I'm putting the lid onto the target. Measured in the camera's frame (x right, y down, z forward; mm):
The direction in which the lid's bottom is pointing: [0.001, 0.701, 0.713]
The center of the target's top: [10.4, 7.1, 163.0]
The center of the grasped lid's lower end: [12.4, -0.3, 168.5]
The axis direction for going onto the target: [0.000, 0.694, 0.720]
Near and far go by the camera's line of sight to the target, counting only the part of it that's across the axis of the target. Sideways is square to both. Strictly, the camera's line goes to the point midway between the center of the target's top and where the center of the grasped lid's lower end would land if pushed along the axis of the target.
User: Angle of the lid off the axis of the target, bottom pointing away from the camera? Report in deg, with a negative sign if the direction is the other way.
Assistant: -1
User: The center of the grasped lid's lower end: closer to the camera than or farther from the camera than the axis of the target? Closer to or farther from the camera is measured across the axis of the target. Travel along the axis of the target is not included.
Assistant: Farther
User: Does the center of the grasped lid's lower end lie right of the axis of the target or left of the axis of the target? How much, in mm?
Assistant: 1.0 mm right
